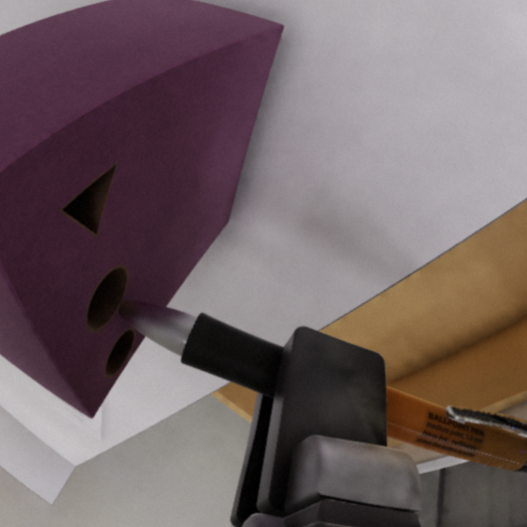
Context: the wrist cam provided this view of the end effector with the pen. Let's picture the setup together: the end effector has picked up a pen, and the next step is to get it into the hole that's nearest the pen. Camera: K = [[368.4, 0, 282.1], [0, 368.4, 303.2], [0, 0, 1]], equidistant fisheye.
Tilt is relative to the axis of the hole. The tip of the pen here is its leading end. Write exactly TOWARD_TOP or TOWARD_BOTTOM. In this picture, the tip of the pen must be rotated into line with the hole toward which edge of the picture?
TOWARD_TOP
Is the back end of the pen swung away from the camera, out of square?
Yes
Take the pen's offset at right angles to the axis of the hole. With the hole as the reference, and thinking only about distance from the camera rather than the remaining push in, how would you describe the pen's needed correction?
Closer to the camera
